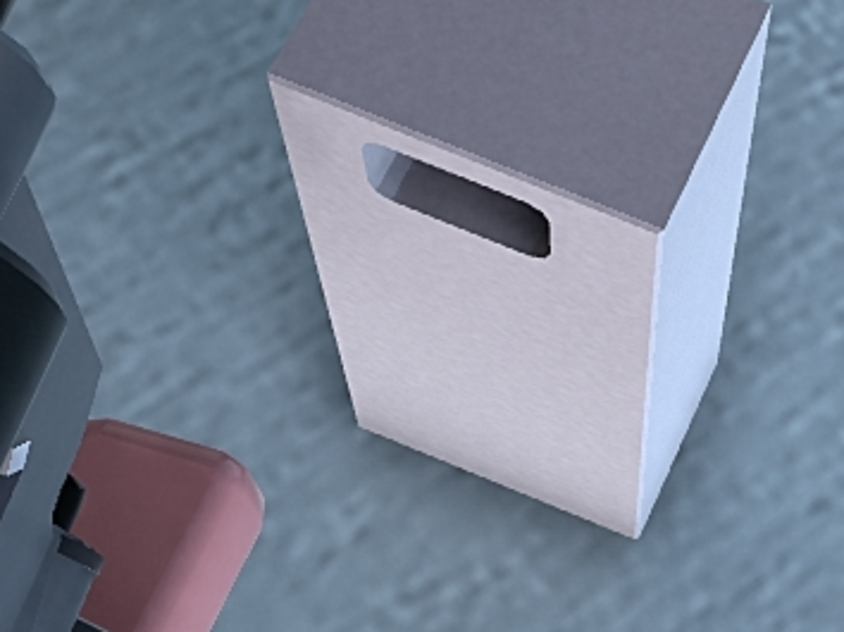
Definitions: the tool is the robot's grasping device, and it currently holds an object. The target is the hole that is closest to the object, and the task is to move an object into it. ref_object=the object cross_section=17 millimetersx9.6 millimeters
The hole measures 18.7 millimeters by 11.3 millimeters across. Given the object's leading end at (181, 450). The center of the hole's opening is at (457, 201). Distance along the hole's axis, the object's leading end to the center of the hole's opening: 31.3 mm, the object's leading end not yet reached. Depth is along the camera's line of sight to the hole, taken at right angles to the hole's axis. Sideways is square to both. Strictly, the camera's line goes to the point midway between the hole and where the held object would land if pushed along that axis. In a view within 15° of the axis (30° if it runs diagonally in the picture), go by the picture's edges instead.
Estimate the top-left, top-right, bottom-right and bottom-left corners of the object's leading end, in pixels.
(83, 401), (249, 450), (277, 498), (116, 450)
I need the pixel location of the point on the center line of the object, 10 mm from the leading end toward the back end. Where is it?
(124, 555)
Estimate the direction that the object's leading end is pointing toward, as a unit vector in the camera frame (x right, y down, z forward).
[0.30, -0.79, 0.53]
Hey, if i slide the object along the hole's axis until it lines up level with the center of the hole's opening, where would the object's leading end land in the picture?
(351, 152)
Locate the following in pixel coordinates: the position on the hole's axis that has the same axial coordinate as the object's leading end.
(295, 502)
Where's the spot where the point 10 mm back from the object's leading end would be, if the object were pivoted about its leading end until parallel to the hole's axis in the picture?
(120, 556)
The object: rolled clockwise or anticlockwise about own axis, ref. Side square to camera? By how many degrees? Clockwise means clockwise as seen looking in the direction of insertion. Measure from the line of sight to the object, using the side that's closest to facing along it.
26.8° anticlockwise
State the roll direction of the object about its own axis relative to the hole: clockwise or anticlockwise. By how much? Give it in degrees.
9.3° anticlockwise
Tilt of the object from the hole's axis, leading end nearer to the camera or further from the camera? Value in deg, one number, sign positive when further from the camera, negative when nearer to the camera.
+4.5
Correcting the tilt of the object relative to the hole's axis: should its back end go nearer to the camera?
no
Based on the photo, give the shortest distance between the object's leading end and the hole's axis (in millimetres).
10.6
